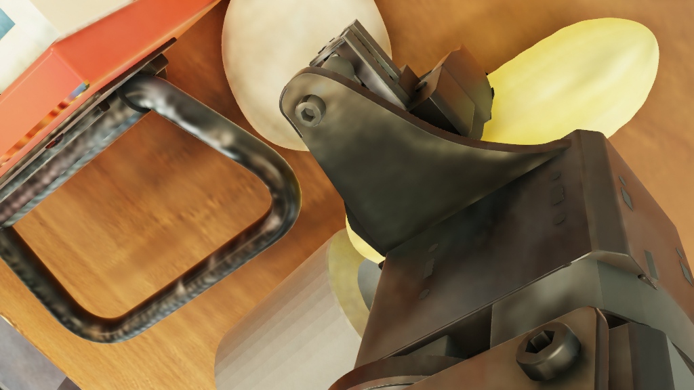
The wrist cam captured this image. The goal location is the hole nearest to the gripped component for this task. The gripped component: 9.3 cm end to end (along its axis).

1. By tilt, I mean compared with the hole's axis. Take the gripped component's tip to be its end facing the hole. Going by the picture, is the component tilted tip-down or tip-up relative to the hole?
tip-up

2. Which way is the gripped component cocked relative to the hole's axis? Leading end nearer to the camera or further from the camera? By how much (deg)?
0°

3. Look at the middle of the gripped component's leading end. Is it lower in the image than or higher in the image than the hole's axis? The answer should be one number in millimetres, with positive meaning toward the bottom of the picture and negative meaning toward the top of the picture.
-21

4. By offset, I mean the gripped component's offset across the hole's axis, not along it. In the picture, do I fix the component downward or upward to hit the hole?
Fix it downward in the picture.

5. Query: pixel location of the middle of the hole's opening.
(400, 302)

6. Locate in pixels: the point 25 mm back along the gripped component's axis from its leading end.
(423, 196)

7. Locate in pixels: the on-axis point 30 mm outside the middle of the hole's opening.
(477, 242)

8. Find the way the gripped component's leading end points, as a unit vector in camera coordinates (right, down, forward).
[-0.70, 0.54, 0.47]

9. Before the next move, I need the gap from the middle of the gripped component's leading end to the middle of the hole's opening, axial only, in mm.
2

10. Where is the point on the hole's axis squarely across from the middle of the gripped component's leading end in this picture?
(404, 299)

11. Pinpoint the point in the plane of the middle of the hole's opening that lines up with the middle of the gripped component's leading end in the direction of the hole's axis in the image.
(353, 247)
